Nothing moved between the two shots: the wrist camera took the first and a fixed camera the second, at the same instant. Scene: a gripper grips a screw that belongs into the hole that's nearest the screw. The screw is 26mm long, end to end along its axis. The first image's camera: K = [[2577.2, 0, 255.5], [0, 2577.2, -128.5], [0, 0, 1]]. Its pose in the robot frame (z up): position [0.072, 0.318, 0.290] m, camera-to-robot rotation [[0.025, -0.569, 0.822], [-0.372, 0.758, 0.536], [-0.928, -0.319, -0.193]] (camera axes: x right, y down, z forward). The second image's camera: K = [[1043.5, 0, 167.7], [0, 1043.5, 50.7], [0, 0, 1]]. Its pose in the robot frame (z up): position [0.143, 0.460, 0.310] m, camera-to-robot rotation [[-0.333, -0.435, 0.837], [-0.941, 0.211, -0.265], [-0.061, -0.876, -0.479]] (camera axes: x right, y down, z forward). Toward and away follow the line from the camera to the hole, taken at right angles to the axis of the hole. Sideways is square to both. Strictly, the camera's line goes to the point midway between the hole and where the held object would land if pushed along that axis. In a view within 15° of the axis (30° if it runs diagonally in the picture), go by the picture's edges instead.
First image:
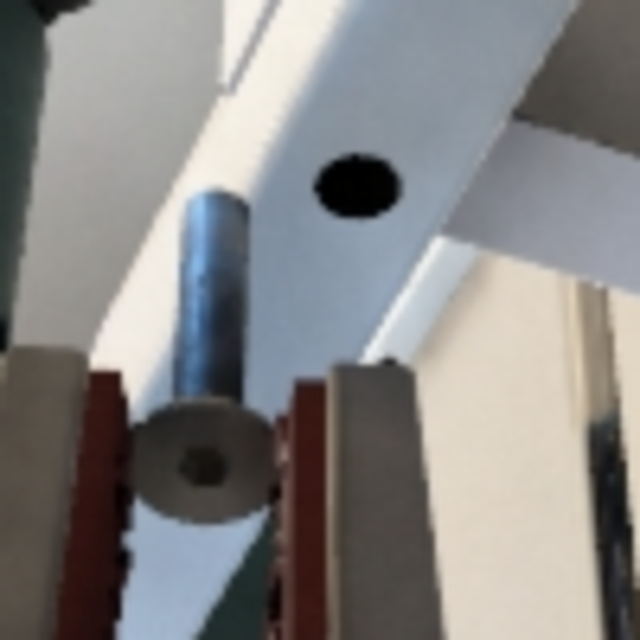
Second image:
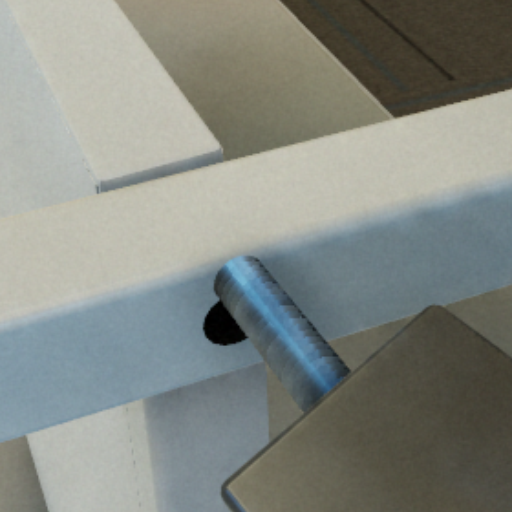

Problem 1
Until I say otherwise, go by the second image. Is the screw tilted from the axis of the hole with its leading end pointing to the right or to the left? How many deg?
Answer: left, 4.3°
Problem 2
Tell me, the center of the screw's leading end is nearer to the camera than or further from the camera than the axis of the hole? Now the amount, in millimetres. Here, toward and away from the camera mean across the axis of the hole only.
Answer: nearer, 10.1 mm
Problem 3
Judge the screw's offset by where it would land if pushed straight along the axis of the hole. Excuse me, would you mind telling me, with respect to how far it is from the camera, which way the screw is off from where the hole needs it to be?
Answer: Too near the camera
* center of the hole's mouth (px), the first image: (358, 187)
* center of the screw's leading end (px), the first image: (216, 210)
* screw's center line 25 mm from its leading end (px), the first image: (205, 458)
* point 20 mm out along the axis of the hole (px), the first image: (361, 389)
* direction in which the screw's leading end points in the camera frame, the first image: [0.02, -0.51, 0.86]
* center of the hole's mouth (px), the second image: (234, 318)
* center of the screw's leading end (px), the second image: (235, 274)
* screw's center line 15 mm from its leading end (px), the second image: (326, 390)
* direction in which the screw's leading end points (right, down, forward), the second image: [-0.40, -0.40, 0.82]
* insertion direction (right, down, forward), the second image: [-0.33, -0.44, 0.84]
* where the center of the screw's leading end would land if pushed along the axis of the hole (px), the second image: (213, 239)
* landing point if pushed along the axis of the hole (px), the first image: (219, 161)
